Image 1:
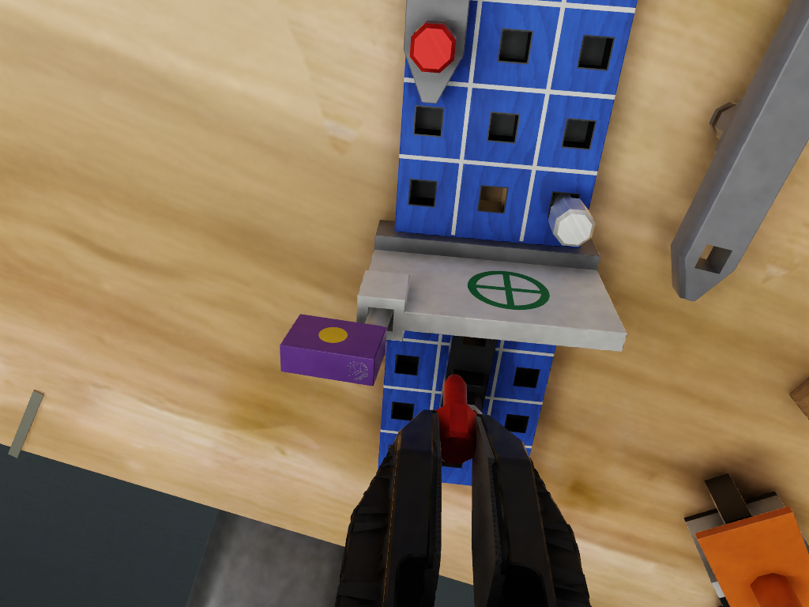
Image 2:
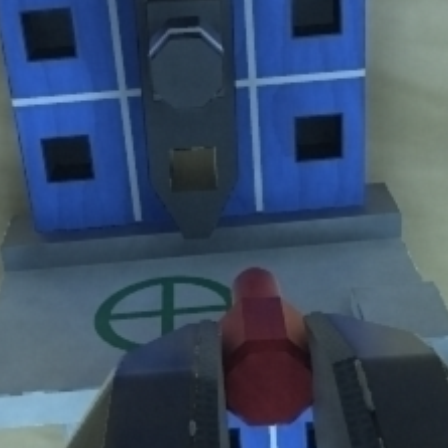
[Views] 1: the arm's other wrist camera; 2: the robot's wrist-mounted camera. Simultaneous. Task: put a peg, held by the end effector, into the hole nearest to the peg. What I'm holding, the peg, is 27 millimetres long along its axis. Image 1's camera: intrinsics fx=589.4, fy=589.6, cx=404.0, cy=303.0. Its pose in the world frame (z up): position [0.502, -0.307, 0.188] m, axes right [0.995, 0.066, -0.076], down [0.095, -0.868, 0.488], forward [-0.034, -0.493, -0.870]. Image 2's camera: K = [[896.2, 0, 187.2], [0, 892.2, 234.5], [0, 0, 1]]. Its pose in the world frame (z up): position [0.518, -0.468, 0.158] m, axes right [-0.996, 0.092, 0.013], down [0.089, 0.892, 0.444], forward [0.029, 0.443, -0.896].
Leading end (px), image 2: (254, 280)

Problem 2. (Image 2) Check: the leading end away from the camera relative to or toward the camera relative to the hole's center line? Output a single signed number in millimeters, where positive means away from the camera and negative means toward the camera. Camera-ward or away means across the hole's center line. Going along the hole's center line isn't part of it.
4.4

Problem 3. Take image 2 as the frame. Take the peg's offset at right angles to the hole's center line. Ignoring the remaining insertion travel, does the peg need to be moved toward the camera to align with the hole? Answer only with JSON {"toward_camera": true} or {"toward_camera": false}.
{"toward_camera": true}
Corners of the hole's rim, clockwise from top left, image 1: (465, 324), (488, 327), (485, 346), (462, 344)
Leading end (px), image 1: (454, 379)

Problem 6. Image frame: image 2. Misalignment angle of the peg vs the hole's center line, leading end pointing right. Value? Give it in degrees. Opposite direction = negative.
1
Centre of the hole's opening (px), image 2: (193, 170)
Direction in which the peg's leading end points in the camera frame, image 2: [0.01, -0.39, 0.92]
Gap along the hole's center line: 31.0 mm
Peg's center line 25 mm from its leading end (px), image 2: (267, 378)
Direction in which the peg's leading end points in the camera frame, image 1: [0.06, -0.54, 0.84]
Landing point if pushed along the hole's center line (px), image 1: (455, 322)
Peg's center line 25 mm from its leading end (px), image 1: (455, 444)
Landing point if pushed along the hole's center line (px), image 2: (239, 189)
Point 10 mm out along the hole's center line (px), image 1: (476, 352)
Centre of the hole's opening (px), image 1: (475, 335)

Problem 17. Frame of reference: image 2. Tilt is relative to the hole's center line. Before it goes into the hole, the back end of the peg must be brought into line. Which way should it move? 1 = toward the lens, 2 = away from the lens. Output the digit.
2

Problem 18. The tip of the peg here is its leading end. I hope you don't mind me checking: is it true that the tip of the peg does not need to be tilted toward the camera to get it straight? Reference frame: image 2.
No

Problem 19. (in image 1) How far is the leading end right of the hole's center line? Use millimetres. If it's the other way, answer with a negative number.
-6.6

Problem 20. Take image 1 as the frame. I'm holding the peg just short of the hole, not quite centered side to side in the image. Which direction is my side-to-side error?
Leftward.

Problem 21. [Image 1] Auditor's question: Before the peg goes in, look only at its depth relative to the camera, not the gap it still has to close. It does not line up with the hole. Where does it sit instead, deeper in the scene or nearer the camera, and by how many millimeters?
Nearer the camera, 5.2 mm
